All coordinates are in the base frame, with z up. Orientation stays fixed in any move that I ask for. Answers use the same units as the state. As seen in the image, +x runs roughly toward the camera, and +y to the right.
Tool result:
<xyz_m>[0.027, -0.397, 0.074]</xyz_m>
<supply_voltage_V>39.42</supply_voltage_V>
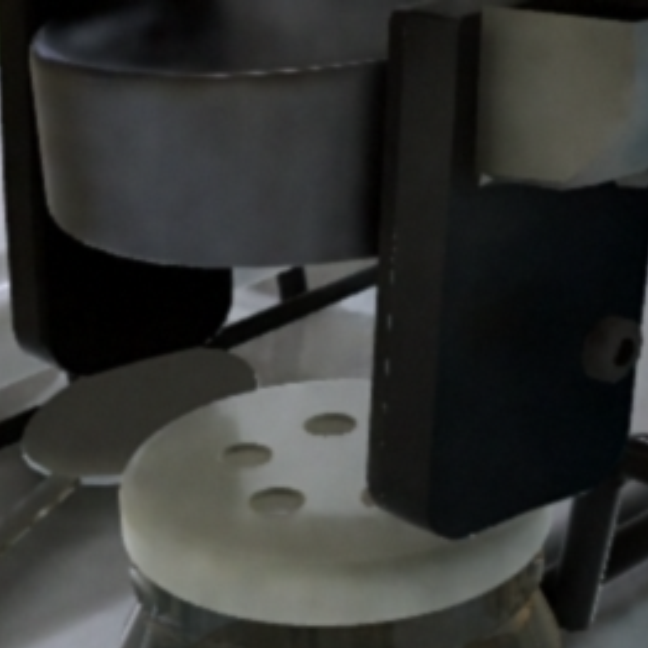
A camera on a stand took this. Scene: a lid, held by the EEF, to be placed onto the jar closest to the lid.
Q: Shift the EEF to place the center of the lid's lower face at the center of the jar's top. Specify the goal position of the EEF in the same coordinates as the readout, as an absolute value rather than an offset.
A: [0.025, -0.396, 0.047]
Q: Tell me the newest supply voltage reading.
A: 39.42 V
